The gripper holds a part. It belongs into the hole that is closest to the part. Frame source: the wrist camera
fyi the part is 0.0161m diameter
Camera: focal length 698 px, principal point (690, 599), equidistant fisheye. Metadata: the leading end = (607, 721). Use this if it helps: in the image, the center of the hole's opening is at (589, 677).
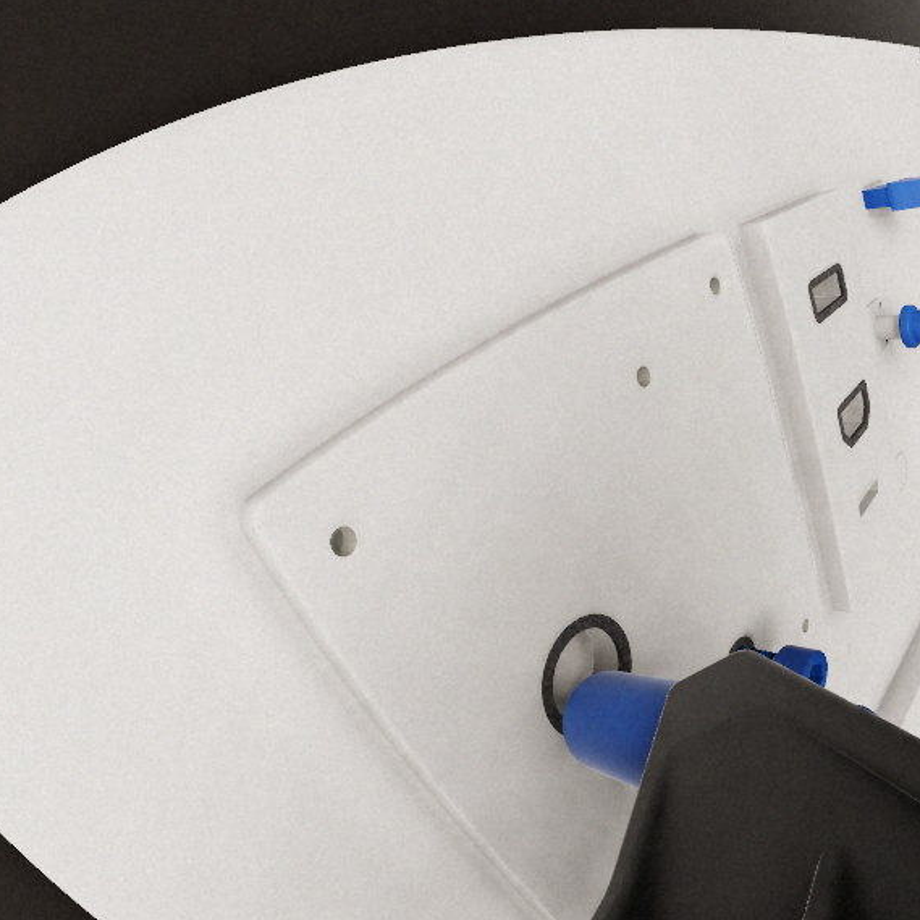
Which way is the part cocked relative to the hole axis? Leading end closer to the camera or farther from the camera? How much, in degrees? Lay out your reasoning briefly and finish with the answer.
If it were straight, the part would be seen about 50° from end-on
It's seen about 30° from end-on
Its rear end leans 50 - 30 = 20° closer to the camera, so its leading end points farther from the camera
So: Farther, 20°
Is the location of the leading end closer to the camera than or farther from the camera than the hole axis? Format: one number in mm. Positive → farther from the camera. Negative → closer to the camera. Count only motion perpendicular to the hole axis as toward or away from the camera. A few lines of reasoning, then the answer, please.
Leading end at (607, 721), hole at (589, 677)
Gap along the axis ≈ 9.7 mm
Pushed straight in, it lands at (565, 706)
Its miss has a component of 14.8 px closer to the camera
Scale that way ≈ 4.04 px/mm
Offset = 14.8 / 4.04 = 3.7 mm
So: -3.7
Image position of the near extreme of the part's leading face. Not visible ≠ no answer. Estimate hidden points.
(563, 708)
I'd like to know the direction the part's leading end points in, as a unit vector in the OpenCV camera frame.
[-0.58, 0.01, 0.81]
